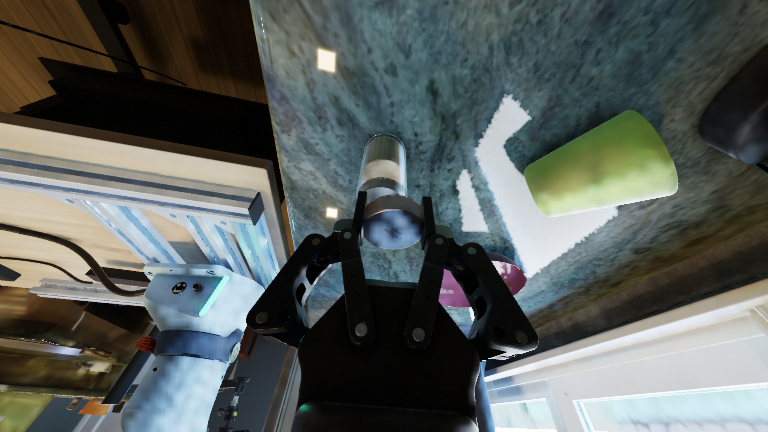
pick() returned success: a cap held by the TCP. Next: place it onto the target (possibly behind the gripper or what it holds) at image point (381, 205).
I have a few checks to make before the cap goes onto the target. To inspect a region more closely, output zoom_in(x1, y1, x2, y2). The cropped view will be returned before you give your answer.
zoom_in(320, 160, 450, 290)
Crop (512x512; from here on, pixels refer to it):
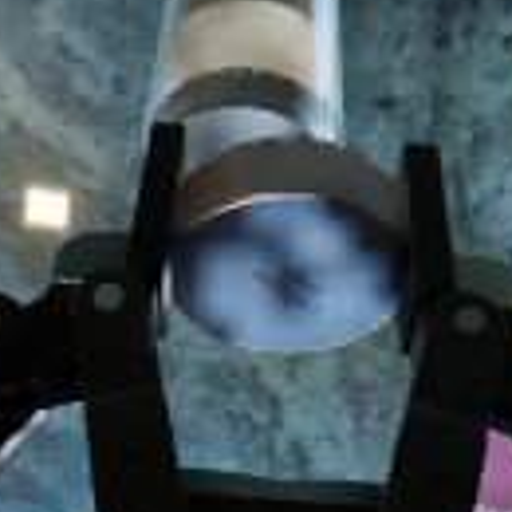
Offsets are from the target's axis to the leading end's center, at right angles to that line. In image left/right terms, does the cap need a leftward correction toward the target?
Yes
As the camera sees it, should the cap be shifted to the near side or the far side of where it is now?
the far side
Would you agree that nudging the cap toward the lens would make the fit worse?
Yes
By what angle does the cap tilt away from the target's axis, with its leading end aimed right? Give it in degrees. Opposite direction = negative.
-0.3
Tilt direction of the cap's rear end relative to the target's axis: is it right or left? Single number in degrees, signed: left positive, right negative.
-0.3
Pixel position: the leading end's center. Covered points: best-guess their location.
[287, 224]
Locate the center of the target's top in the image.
[240, 177]
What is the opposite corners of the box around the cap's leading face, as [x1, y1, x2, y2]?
[167, 134, 407, 298]
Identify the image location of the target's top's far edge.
[239, 241]
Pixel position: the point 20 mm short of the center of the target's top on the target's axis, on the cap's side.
[235, 248]
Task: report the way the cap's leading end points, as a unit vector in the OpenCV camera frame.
[0.04, -0.72, 0.69]
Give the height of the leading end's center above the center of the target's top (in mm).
18.7
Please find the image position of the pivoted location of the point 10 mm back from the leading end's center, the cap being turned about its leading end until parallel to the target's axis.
[286, 263]
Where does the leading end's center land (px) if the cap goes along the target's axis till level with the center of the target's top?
[288, 157]
